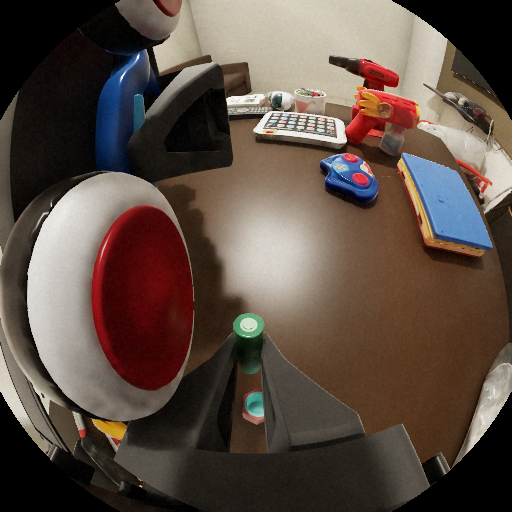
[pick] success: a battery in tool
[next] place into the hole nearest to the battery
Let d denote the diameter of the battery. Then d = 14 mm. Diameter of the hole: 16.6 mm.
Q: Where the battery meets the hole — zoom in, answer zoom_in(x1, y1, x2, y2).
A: zoom_in(190, 270, 330, 410)
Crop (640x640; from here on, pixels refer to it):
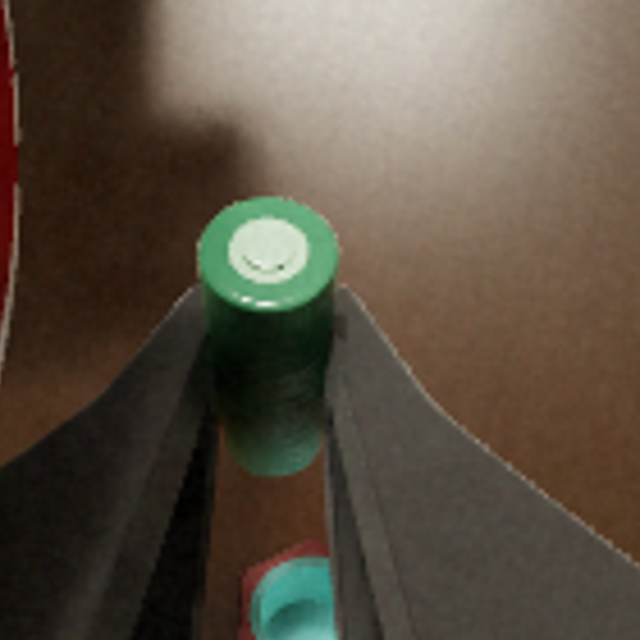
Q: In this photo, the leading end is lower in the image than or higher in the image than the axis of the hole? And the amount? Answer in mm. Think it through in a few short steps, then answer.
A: Leading end at (272, 433), hole at (313, 612)
Gap along the axis ≈ 29.4 mm
Pushed straight in, it lands at (271, 495)
Its miss has a component of 117.3 px toward the top of the picture
Scale that way ≈ 5.52 px/mm
Offset = 117.3 / 5.52 = 21.2 mm
Answer: 21.2 mm higher
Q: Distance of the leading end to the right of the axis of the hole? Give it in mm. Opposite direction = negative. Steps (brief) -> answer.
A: Leading end at (272, 433), hole at (313, 612)
Gap along the axis ≈ 29.4 mm
Pushed straight in, it lands at (271, 495)
Its miss has a component of 42.3 px to the left
Scale that way ≈ 6.16 px/mm
Offset = 42.3 / 6.16 = 6.9 mm
Answer: -6.9
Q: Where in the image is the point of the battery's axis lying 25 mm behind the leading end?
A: (270, 358)
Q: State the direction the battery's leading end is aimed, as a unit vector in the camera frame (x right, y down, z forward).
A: [-0.02, 0.80, 0.60]
